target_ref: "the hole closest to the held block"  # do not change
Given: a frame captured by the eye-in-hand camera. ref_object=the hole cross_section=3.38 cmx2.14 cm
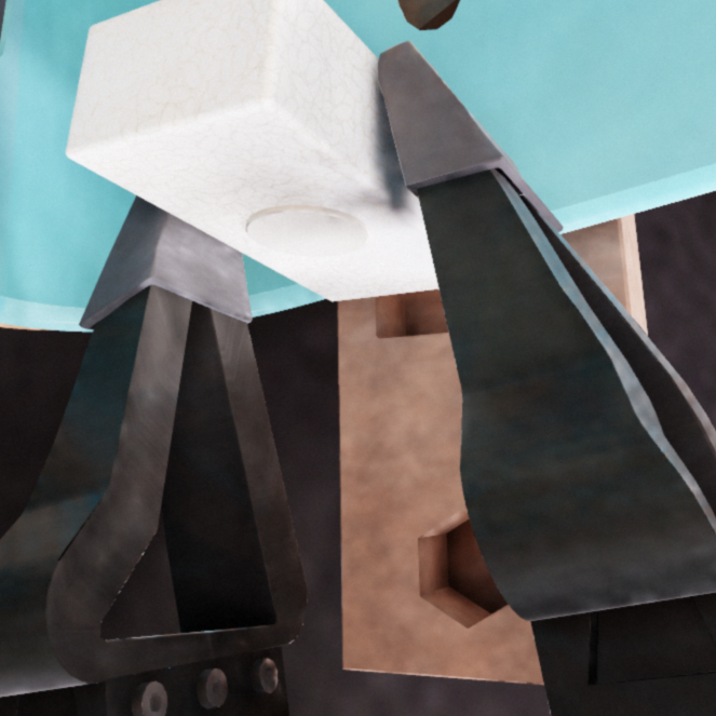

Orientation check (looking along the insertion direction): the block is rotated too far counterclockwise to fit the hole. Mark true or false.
False
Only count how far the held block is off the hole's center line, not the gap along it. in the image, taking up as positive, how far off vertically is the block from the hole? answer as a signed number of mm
+3.5 mm
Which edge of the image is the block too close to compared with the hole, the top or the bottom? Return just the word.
top
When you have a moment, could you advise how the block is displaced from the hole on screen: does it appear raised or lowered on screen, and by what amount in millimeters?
Raised, 3.5 mm
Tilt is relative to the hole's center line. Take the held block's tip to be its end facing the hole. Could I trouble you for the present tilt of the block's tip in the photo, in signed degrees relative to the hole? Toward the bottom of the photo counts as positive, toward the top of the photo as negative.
+6°
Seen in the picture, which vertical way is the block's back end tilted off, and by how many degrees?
Up, 6°
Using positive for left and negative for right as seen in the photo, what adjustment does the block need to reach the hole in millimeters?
-1.7 mm
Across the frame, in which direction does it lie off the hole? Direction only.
left
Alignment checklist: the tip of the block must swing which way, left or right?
left
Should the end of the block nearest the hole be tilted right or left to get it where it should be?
left
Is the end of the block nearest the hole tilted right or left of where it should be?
right
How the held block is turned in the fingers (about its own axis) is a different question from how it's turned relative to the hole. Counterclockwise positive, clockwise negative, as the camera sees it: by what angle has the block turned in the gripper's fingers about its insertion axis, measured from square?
-12°
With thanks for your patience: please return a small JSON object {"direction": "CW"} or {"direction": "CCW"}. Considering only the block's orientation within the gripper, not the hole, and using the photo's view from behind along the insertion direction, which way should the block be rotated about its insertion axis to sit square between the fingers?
{"direction": "CCW"}
